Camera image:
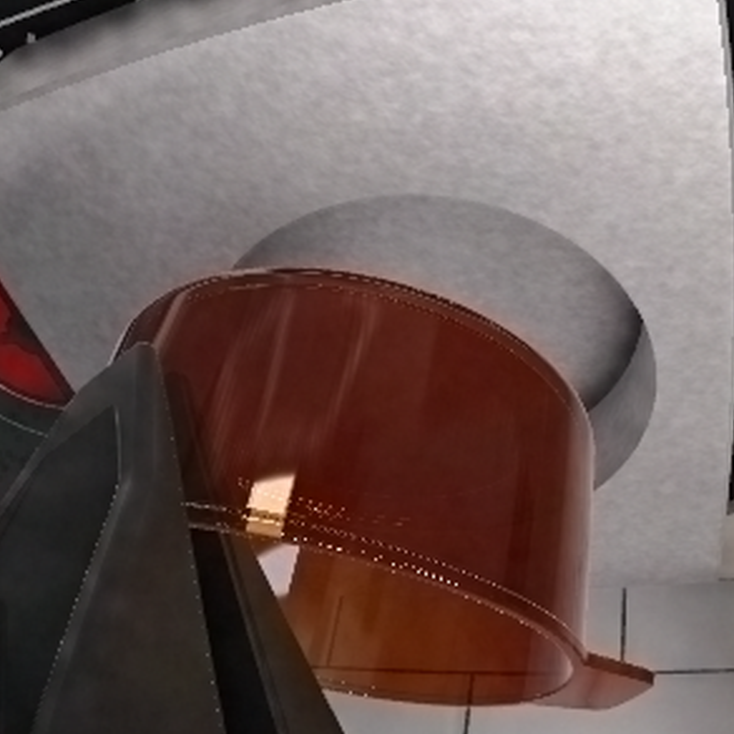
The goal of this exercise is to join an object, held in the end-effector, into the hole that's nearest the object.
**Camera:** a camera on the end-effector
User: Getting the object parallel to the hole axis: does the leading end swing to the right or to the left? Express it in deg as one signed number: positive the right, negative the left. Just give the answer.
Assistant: -1
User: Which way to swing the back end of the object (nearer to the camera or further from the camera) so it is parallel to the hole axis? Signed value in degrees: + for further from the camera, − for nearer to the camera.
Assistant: -14
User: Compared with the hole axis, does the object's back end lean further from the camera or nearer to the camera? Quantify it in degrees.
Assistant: Further, 14°
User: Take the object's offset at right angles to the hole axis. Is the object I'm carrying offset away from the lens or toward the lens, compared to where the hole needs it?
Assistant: It's offset toward the lens.
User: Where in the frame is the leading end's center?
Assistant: (352, 415)
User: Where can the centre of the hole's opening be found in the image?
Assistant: (425, 394)
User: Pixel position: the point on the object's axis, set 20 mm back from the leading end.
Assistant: (326, 524)
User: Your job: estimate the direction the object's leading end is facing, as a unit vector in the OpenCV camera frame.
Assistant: [0.24, -0.87, 0.44]
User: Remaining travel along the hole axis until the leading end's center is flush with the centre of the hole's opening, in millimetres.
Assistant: 14.6 mm
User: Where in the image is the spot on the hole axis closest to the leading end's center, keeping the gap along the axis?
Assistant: (417, 453)
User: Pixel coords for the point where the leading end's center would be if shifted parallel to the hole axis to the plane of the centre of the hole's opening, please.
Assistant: (365, 357)
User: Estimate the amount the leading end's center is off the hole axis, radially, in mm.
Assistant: 13.7 mm
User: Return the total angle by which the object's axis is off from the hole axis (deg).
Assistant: 14°
